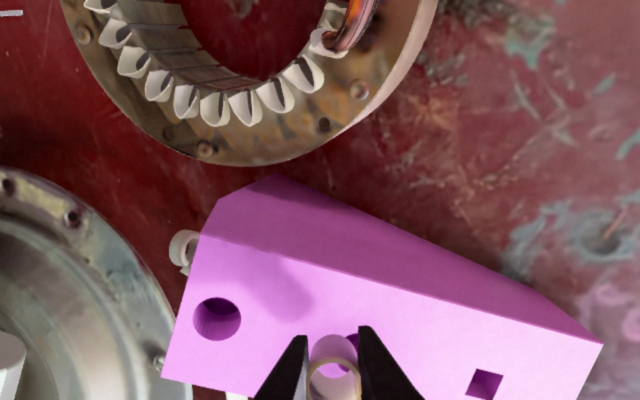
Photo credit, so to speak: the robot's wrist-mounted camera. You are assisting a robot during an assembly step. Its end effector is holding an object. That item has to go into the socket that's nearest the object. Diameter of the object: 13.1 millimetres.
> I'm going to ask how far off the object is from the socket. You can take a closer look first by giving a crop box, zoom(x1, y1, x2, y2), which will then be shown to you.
zoom(220, 230, 390, 400)
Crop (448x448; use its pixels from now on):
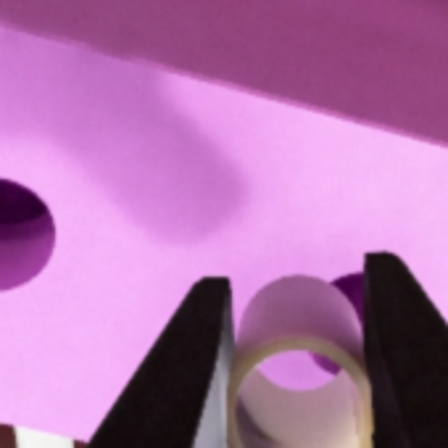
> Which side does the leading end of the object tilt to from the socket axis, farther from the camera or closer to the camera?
Farther
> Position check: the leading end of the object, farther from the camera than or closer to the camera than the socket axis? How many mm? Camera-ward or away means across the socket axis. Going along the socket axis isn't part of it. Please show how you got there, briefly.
Leading end at [299, 337], socket at [361, 326]
Gap along the axis ≈ 13.4 mm
Pushed straight in, it lands at [286, 271]
Its miss has a component of 71.9 px closer to the camera
Scale that way ≈ 7.47 px/mm
Offset = 71.9 / 7.47 = 9.6 mm
Answer: 9.6 mm closer
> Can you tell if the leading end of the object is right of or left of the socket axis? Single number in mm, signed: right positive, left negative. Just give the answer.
-7.1
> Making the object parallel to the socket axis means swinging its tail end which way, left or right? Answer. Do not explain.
Right
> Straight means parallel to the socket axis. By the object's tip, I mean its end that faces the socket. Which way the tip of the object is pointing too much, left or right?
It points too much to the right.
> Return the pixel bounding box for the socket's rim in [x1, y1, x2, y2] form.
[301, 272, 420, 379]
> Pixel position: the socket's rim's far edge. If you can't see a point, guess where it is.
[374, 377]
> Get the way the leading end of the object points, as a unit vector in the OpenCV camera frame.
[0.03, 0.09, 1.00]
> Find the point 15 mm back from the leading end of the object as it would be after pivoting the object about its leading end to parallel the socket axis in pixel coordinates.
[318, 427]
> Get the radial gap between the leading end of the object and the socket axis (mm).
11.9
